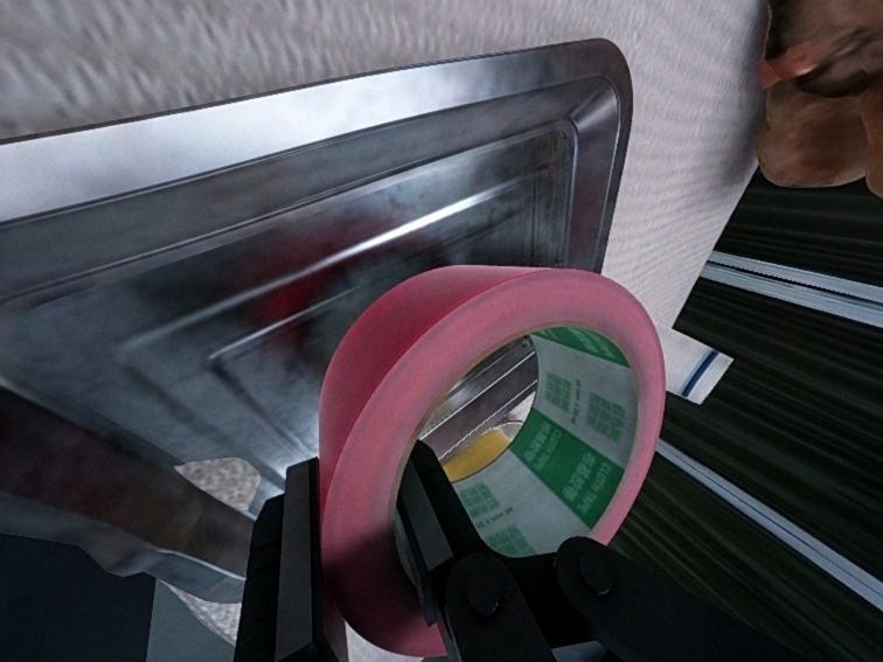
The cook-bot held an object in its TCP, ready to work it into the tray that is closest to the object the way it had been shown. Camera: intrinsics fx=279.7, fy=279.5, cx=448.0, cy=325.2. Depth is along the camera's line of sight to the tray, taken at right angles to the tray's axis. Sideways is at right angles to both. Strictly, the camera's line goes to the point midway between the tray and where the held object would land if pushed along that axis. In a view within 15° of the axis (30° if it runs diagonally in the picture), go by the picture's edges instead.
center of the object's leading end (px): [461, 397]
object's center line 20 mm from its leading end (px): [489, 423]
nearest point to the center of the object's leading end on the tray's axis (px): [482, 376]
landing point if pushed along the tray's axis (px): [426, 362]
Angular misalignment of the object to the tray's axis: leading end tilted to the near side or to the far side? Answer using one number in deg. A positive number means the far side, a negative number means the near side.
+20
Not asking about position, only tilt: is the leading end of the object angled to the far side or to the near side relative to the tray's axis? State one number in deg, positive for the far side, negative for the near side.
+20
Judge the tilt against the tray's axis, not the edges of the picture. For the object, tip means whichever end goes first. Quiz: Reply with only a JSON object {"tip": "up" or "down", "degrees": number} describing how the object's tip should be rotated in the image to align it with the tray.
{"tip": "up", "degrees": 2}
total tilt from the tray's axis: 20°
